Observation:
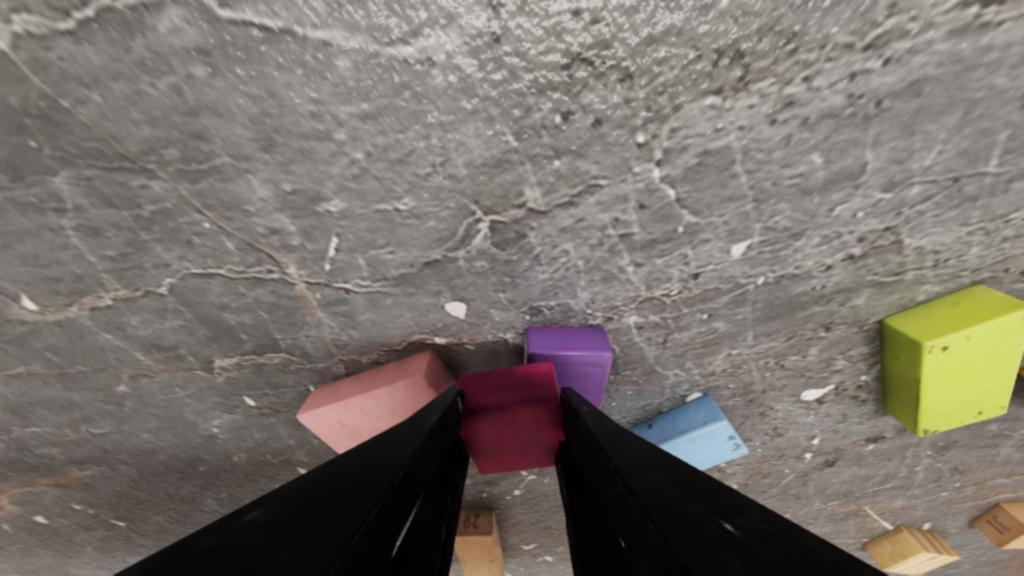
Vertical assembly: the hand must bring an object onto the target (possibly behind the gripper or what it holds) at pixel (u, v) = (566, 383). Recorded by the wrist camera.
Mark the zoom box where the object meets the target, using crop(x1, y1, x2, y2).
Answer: crop(320, 180, 660, 520)
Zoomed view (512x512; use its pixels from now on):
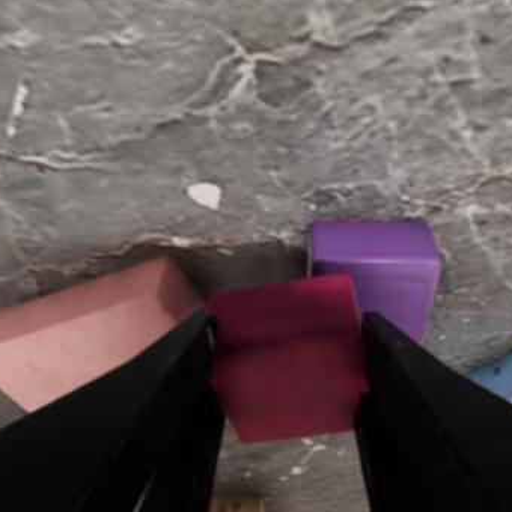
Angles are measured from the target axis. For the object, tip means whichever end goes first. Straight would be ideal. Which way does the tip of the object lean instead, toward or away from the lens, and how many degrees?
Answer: Away from the lens, 1.9°
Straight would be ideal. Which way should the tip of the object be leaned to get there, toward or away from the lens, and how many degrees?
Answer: Toward the lens, 1.9°
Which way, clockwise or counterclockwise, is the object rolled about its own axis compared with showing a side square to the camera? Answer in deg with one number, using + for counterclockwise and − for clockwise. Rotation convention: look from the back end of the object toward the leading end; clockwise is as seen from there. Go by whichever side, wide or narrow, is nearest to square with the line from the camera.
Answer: 12.0
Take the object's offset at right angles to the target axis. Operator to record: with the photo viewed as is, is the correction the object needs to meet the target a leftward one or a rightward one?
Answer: Rightward
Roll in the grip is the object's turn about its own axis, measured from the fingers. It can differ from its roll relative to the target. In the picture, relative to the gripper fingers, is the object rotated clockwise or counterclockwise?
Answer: It's rotated counterclockwise.
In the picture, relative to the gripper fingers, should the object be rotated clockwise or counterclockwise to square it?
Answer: It should be rotated clockwise.
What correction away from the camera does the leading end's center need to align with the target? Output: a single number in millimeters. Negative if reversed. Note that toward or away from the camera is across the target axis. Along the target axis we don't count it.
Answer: 5.1
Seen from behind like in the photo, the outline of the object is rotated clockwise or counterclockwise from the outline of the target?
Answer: counterclockwise
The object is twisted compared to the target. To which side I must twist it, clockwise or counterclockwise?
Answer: Clockwise
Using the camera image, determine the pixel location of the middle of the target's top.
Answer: [371, 305]
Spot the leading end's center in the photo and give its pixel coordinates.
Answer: [293, 331]
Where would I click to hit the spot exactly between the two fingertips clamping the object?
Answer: [290, 339]
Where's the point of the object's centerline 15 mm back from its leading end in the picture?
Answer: [293, 392]
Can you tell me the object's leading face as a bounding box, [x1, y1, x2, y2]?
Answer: [208, 269, 370, 384]
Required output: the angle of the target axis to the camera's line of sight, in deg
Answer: 48.2 degrees
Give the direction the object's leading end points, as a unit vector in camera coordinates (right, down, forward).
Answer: [0.00, -0.48, 0.88]
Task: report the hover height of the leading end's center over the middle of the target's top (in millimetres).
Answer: 10.1 mm
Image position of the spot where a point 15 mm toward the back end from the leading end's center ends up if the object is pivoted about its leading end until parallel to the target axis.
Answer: [293, 394]
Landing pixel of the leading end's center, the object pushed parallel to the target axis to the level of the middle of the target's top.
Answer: [293, 297]
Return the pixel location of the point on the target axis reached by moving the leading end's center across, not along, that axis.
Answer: [378, 340]
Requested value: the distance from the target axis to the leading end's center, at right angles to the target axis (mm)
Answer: 19.3 mm
